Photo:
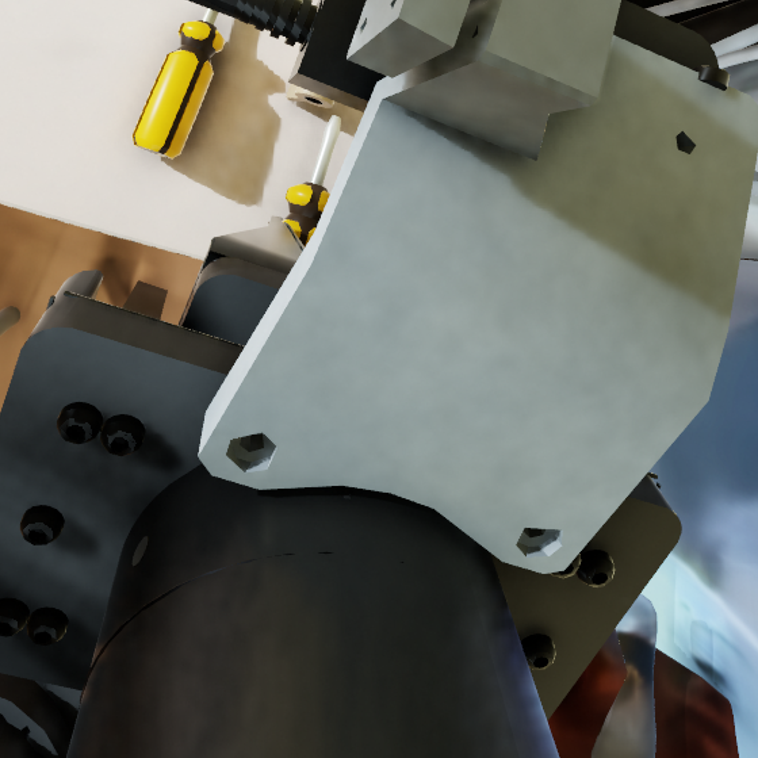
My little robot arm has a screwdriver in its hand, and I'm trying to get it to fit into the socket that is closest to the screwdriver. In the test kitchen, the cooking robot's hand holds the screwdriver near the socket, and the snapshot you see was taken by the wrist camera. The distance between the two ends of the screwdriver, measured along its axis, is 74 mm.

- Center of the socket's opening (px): [313, 100]
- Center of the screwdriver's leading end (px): [336, 117]
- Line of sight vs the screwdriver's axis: 73 degrees
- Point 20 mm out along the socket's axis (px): [294, 154]
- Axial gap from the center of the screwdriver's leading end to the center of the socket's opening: 3 mm
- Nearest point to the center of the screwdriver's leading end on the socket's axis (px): [310, 109]
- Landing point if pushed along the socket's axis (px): [339, 108]
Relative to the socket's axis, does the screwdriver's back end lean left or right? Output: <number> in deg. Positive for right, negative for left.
2
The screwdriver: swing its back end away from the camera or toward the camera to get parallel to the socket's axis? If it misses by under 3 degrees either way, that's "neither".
Away
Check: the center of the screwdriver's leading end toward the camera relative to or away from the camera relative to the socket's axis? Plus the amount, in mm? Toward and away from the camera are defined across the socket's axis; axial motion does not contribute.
Hard to tell from this view: probably between 7 mm toward and 3 mm away. I'd look again from closer, or from another side.
